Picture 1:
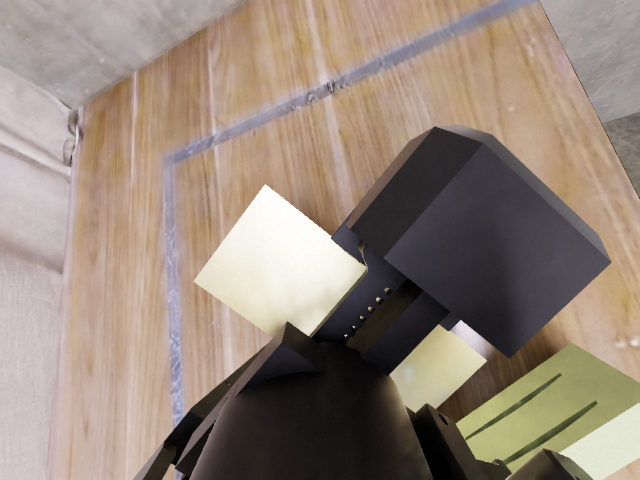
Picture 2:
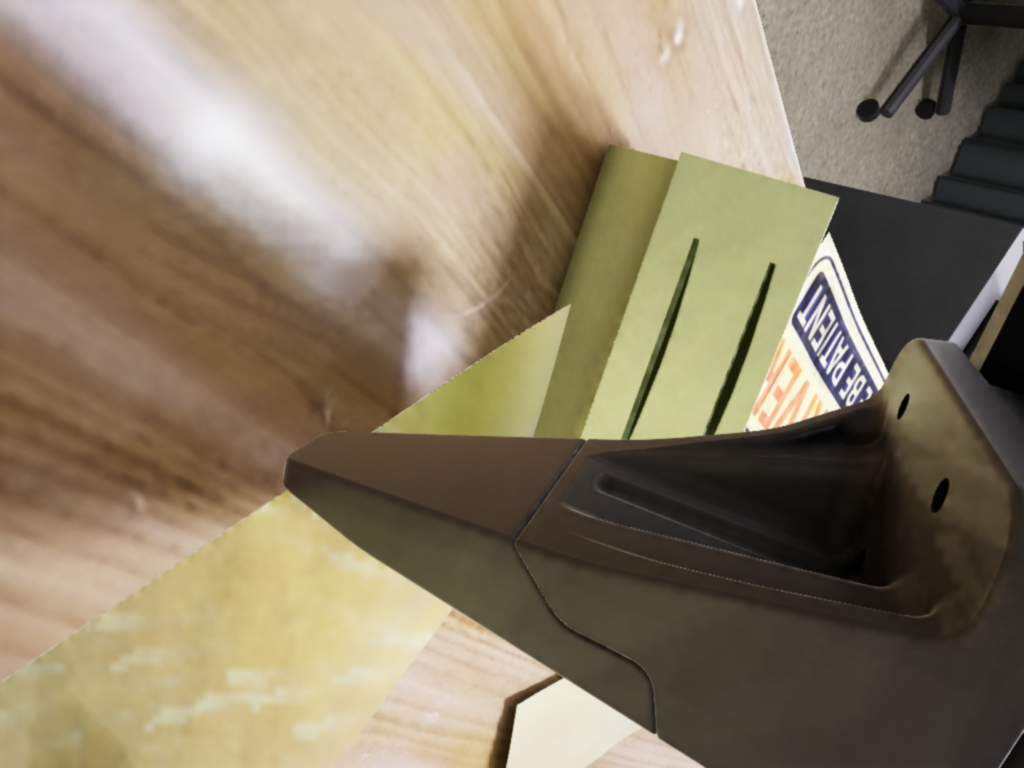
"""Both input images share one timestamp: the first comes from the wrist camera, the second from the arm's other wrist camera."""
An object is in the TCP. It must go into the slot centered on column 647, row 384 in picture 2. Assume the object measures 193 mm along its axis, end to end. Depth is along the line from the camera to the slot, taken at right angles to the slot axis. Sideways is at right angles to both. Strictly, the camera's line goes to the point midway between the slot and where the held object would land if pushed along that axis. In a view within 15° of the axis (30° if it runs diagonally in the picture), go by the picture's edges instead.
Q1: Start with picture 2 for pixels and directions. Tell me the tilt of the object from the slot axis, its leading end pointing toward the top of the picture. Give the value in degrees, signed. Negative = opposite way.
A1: 8

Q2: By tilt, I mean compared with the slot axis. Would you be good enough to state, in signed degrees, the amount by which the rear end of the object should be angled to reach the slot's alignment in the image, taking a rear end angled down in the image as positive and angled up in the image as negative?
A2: -8°

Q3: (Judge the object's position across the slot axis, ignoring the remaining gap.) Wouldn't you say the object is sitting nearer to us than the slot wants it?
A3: No

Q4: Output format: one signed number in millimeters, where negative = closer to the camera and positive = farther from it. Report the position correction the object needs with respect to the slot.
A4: -34.8
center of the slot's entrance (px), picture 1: [503, 414]
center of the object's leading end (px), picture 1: [446, 398]
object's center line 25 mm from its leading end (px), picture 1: [421, 379]
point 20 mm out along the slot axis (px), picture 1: [483, 392]
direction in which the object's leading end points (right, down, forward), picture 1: [0.78, 0.61, 0.11]
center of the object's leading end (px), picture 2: [532, 435]
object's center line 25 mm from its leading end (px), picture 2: [501, 467]
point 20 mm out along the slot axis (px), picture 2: [632, 394]
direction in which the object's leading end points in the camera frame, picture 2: [0.33, -0.27, 0.90]
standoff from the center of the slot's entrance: 6.8 mm
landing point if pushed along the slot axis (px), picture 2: [539, 431]
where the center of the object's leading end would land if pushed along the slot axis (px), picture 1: [452, 405]
